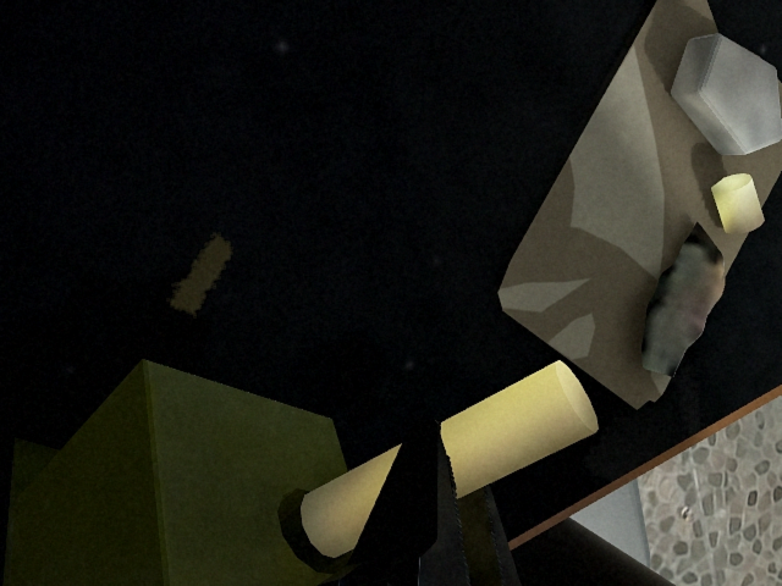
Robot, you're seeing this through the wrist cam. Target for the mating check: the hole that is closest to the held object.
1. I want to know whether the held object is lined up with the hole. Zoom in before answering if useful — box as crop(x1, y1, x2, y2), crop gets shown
crop(240, 286, 540, 586)
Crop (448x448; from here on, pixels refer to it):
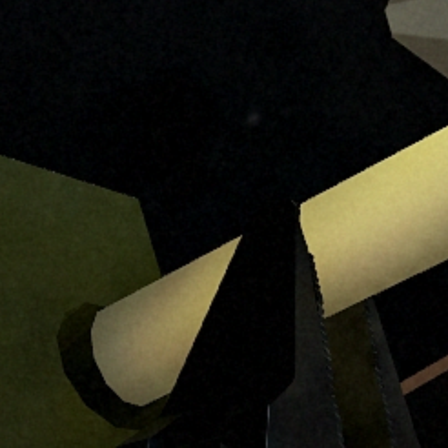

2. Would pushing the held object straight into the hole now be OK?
Not yet. Tilt the held object's back end 11° toward the top of the picture, pivoting on its leading end. Then slide it straight in.

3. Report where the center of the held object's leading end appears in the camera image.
(126, 354)

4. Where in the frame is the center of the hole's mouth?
(114, 364)

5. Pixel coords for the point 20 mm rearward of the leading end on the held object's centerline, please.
(243, 295)

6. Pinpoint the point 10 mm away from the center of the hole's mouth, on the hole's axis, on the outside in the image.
(161, 325)

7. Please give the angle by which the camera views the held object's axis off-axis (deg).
56

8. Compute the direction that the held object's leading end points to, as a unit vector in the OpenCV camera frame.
[-0.79, 0.49, 0.37]

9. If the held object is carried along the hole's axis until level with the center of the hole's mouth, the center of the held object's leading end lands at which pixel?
(112, 365)

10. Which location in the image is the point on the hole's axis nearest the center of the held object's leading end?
(127, 353)

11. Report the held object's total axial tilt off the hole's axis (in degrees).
11
